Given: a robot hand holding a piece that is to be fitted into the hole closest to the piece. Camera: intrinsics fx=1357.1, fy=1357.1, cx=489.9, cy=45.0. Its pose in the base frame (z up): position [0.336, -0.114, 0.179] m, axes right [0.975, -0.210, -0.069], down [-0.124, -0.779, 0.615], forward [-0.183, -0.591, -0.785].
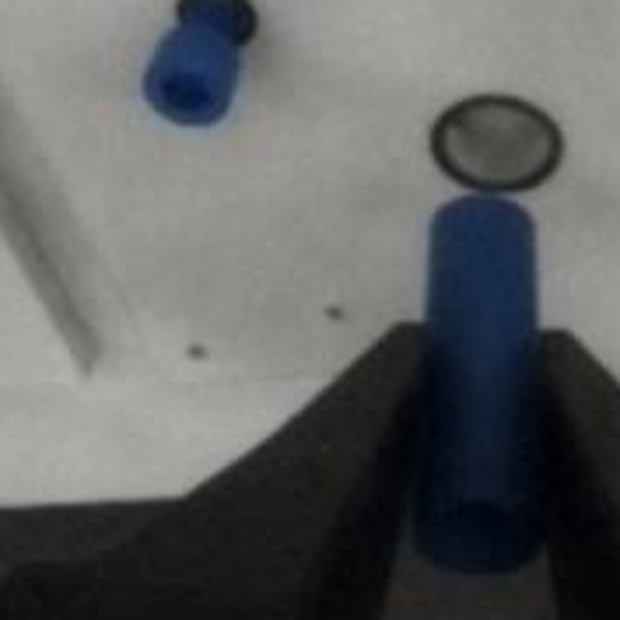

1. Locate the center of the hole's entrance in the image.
(496, 145)
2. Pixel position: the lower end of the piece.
(482, 229)
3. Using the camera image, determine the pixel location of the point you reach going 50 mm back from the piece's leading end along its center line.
(474, 535)
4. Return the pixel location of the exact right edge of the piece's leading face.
(536, 232)
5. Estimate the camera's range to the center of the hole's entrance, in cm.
22.1 cm
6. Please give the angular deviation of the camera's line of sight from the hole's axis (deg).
42°
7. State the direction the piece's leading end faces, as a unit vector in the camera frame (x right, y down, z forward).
[0.02, -0.63, 0.78]
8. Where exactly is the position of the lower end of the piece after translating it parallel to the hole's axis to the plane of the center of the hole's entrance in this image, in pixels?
(492, 130)
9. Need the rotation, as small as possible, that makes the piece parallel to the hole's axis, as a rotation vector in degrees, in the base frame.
[-1, -3, 0]
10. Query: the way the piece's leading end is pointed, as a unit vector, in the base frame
[-0.05, 0.03, -1.00]
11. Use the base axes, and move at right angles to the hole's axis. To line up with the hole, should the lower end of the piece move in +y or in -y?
-y
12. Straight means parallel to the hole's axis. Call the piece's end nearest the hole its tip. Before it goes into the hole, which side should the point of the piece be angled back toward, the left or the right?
It should be angled back toward the right.
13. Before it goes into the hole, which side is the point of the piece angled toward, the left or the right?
It's angled toward the left.
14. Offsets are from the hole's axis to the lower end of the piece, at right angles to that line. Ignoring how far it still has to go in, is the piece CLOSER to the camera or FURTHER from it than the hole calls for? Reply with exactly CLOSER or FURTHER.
CLOSER
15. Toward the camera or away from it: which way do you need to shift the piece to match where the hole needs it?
Away
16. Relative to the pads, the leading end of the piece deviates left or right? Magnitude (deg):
Left, 1°
